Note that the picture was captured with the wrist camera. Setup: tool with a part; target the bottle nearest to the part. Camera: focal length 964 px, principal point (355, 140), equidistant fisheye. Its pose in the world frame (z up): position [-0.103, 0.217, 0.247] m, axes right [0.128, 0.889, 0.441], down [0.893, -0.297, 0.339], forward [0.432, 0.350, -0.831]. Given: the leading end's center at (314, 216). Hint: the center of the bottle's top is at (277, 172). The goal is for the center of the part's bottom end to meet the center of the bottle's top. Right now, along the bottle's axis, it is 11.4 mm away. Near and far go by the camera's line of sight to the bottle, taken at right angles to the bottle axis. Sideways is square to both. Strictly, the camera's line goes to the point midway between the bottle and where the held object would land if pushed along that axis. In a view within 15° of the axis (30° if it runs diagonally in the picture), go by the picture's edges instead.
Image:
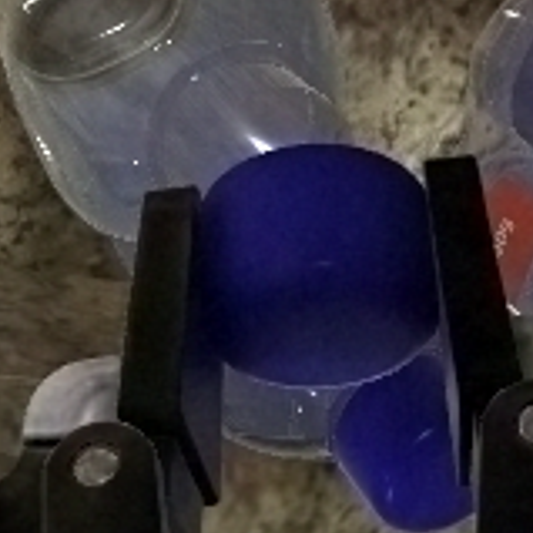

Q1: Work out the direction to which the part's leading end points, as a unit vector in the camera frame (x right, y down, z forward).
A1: [-0.08, -0.75, 0.65]
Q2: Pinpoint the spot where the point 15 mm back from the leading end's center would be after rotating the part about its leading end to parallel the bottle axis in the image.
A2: (363, 265)
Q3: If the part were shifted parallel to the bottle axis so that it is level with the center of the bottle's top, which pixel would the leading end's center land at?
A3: (282, 184)
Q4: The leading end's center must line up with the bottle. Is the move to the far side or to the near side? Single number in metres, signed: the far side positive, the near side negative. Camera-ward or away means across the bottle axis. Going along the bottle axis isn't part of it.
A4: -0.0020
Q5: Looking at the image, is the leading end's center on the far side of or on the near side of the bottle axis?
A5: Far side
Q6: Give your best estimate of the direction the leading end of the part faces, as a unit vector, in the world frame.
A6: [-0.40, 0.38, -0.83]
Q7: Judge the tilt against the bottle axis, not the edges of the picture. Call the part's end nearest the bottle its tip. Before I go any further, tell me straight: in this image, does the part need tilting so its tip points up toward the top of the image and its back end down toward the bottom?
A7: No
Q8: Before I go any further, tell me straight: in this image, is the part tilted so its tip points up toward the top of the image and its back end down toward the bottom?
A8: Yes
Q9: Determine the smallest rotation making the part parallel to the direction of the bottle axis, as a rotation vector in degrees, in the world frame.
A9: [-23, -24, 0]
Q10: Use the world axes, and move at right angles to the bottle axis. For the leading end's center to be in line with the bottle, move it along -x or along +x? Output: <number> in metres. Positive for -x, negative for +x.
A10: +0.0022
